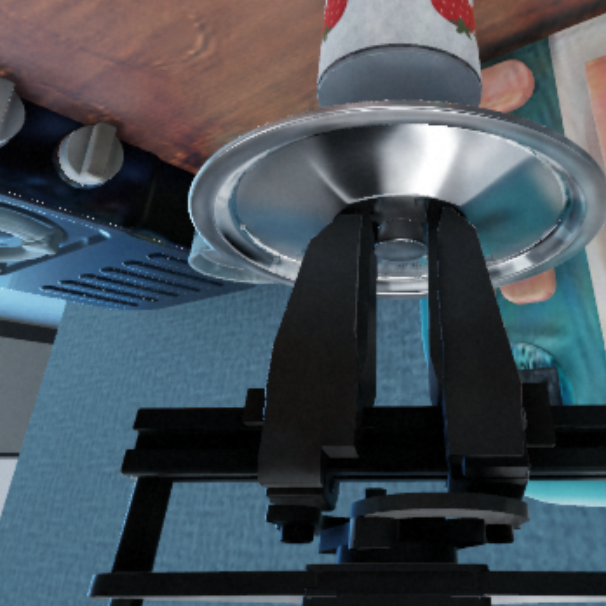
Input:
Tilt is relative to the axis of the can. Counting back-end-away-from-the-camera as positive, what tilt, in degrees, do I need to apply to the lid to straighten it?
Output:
6 degrees

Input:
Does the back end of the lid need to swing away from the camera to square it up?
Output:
Yes

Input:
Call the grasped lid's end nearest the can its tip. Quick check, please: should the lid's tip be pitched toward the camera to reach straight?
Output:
Yes

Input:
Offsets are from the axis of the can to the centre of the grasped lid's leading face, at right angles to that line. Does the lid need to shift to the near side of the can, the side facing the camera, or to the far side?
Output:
near

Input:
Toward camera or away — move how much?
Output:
3.9 mm toward the camera.

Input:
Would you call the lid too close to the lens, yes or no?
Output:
No
